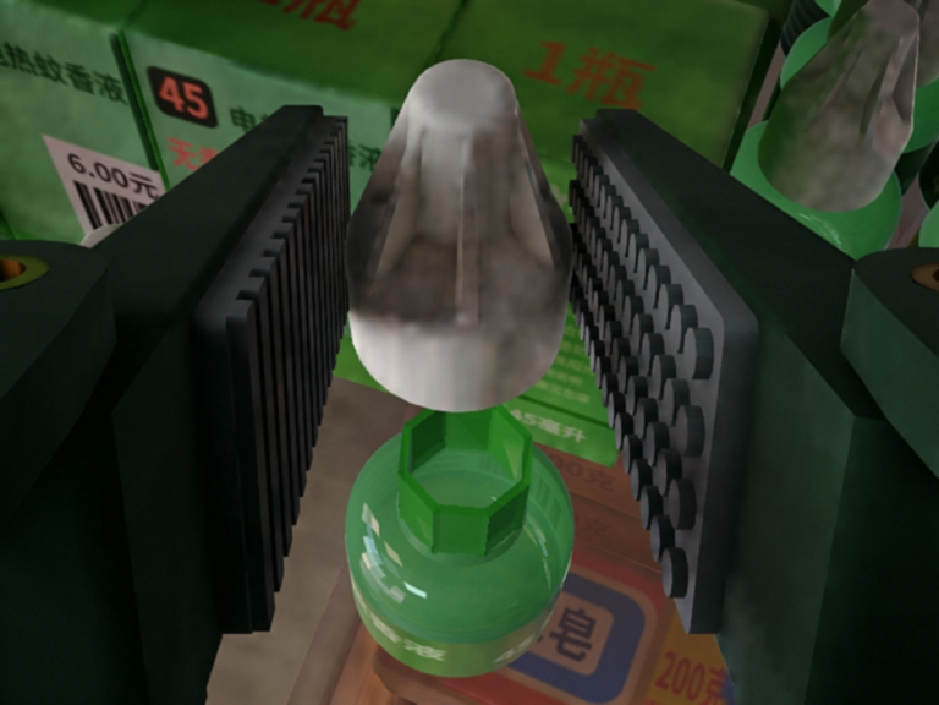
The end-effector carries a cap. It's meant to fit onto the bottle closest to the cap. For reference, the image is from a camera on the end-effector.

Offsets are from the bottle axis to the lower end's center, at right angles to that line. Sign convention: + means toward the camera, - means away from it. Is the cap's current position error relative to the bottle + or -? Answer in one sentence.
The error is -.
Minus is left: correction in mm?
2.5 mm
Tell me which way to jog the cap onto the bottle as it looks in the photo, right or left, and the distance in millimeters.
Right, 2.5 millimeters
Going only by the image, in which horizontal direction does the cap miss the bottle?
Leftward
